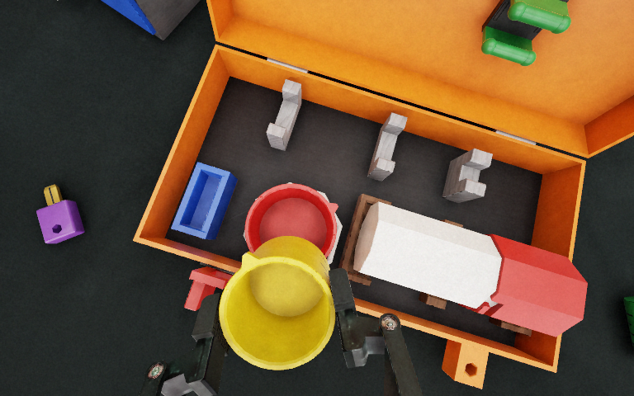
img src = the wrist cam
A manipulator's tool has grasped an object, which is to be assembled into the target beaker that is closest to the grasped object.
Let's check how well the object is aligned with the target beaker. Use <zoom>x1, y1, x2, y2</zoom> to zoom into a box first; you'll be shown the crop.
<zoom>130, 56, 470, 396</zoom>
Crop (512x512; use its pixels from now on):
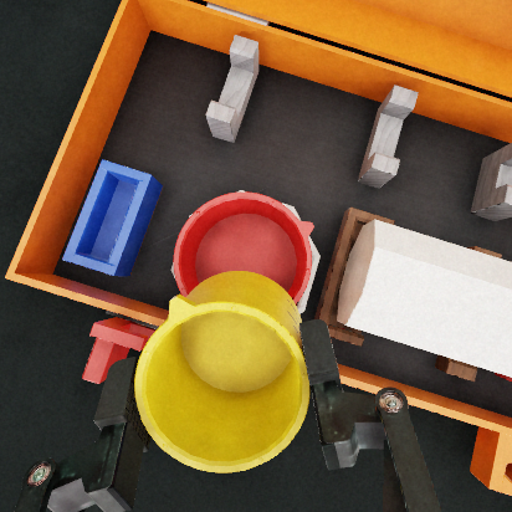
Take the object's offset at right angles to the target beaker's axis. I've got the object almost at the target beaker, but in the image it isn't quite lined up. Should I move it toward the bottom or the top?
top
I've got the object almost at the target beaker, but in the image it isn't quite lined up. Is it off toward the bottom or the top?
bottom
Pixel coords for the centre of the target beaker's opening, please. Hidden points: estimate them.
(243, 259)
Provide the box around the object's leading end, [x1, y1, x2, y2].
[175, 270, 302, 395]
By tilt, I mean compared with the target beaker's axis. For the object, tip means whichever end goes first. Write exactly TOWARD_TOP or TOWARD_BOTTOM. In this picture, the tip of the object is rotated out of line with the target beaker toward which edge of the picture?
TOWARD_TOP
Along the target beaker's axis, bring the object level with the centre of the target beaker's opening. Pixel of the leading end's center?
(240, 331)
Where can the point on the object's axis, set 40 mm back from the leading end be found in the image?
(223, 383)
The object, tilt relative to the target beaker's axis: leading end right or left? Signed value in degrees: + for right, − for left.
3
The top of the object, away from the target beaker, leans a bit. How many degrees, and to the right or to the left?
3° to the left
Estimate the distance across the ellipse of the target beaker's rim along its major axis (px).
127 px
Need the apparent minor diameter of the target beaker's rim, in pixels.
124 px
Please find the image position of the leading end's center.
(239, 333)
